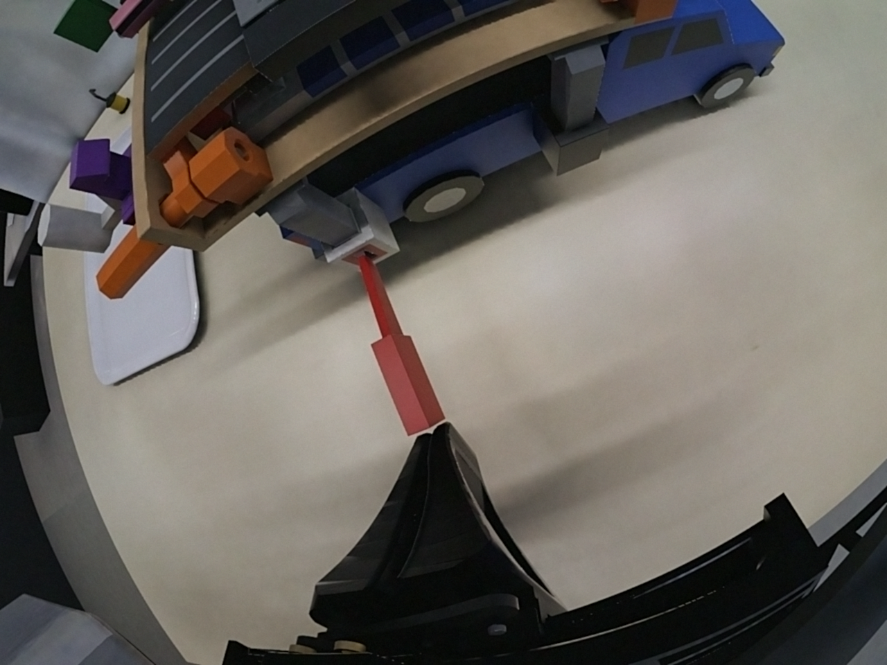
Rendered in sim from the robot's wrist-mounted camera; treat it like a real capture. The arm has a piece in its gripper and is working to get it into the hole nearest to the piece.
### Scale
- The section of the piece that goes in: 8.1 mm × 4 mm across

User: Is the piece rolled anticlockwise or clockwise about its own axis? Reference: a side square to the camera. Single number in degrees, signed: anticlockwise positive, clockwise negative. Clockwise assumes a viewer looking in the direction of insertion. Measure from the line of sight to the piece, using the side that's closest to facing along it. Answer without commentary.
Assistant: 22
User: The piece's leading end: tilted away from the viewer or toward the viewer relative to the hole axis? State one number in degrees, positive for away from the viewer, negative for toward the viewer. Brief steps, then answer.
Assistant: If it were straight, the piece would be seen about 71° from end-on
It's seen about 66° from end-on
Its tail end leans 71 - 66 = 5° toward the viewer, so its leading end points away from the viewer
So: 5
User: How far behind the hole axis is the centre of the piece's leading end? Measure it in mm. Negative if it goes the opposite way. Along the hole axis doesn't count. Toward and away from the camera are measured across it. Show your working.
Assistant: Leading end at (363, 256), hole at (365, 255)
Gap along the axis ≈ 2.4 mm
Pushed straight in, it lands at (362, 251)
Its miss has a component of 5.1 px toward the viewer
Scale that way ≈ 0.79 px/mm
Offset = 5.1 / 0.79 = 6.5 mm
So: -6.5
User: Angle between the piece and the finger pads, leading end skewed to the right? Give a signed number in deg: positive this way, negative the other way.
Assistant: 3
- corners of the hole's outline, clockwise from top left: (353, 255), (363, 250), (376, 255), (367, 260)
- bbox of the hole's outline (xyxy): [353, 250, 376, 260]
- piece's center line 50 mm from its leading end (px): (409, 371)
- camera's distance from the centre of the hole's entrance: 16.6 cm
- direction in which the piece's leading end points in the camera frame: [-0.39, -0.91, 0.16]
